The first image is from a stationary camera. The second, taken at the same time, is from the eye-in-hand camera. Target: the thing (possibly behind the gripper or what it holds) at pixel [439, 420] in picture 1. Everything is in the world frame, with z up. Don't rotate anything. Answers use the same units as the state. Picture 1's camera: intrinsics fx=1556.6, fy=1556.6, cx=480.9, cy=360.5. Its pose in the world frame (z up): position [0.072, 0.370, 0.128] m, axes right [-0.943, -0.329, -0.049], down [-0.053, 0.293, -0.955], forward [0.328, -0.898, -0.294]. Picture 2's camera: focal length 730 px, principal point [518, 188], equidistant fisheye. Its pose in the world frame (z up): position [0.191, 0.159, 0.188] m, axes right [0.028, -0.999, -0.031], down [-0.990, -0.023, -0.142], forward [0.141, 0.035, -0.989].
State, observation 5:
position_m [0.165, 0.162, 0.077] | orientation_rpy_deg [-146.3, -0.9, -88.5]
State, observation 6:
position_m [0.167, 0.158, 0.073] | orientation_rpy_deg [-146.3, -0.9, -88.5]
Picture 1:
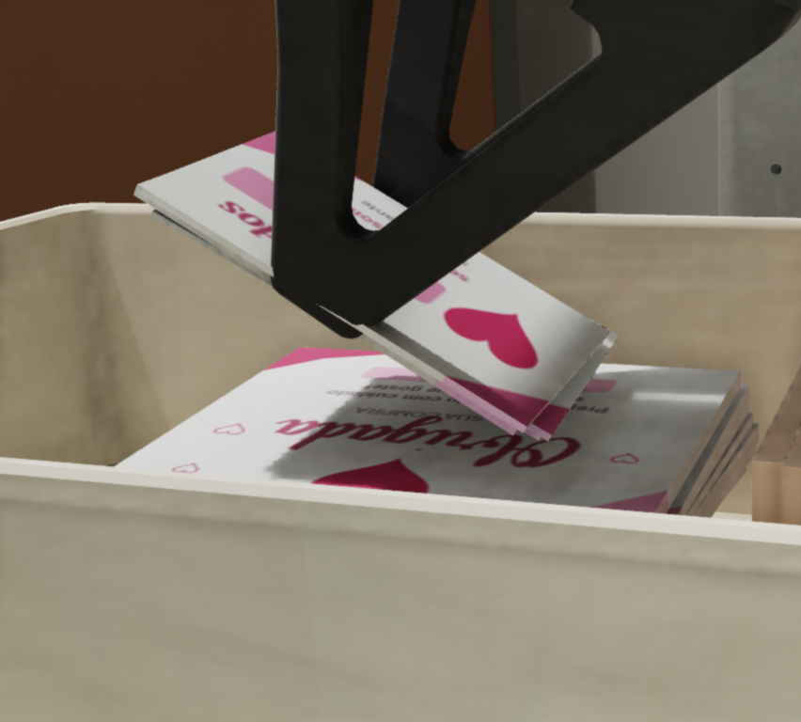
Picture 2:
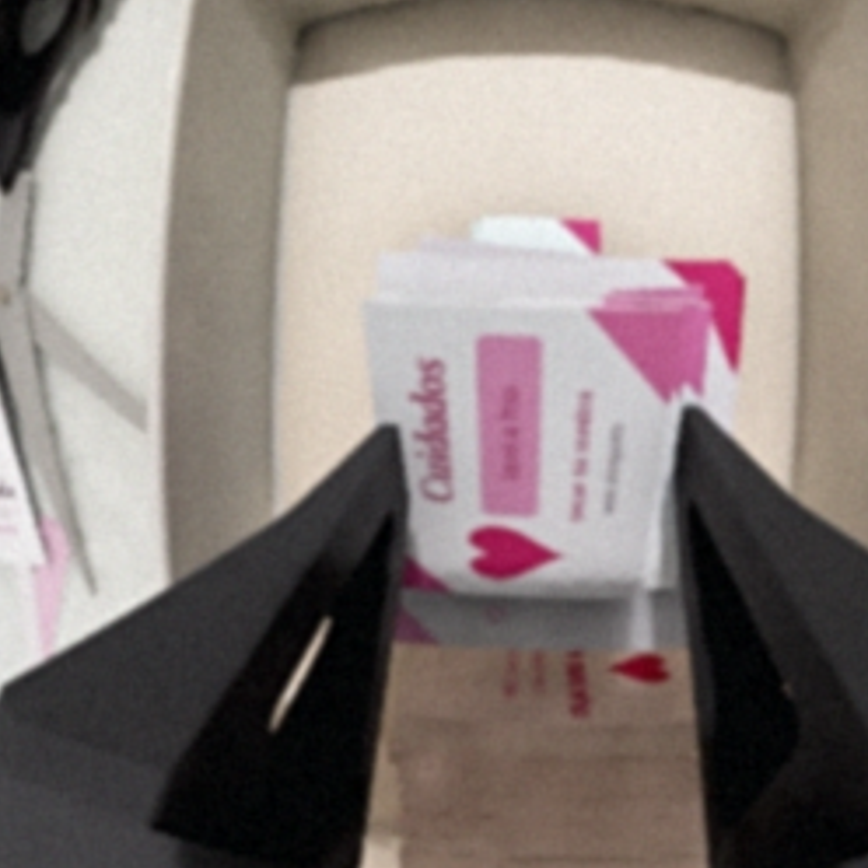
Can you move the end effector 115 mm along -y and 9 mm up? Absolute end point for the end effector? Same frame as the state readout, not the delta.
[0.167, 0.043, 0.082]
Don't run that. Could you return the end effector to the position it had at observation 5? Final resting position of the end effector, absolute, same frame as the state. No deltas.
[0.165, 0.162, 0.077]
